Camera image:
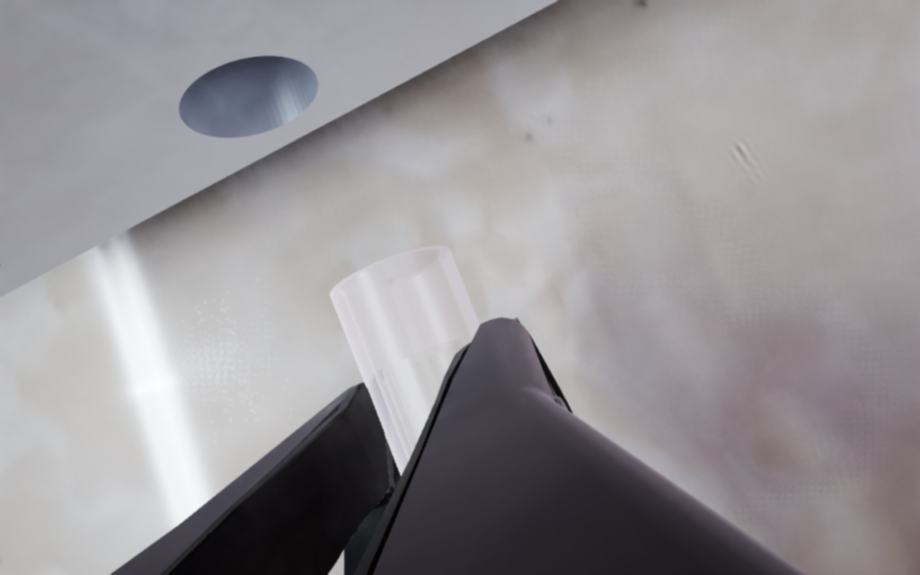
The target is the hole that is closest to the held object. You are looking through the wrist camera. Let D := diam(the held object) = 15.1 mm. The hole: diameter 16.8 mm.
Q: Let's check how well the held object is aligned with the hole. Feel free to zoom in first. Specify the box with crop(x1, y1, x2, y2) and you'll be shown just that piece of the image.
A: crop(100, 0, 610, 510)
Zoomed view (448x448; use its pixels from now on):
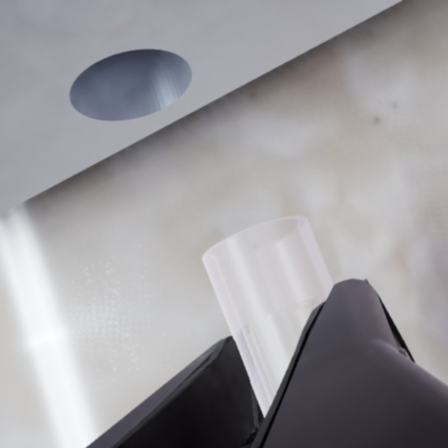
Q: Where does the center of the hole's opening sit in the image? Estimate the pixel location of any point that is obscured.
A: [132, 87]
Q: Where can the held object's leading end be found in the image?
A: [255, 238]
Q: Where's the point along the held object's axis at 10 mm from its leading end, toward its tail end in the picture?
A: [281, 307]
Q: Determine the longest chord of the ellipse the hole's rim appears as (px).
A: 124
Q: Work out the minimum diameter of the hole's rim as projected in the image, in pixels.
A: 67
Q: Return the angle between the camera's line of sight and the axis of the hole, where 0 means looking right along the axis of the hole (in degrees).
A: 58
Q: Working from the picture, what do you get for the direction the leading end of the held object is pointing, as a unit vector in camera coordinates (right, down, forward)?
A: [-0.37, -0.91, 0.16]
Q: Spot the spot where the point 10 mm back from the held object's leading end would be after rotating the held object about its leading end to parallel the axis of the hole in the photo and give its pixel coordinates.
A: [280, 307]
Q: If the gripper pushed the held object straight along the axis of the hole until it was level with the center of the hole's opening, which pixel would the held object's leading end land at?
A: [197, 80]
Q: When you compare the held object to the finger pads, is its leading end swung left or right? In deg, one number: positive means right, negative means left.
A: 0
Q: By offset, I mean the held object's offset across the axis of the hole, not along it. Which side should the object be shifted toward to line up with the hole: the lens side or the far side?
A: the lens side
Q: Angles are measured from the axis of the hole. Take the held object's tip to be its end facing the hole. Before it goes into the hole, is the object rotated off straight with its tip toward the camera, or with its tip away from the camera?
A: It's rotated with its tip toward the camera.
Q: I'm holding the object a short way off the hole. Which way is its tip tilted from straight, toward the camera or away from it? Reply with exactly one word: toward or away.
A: toward
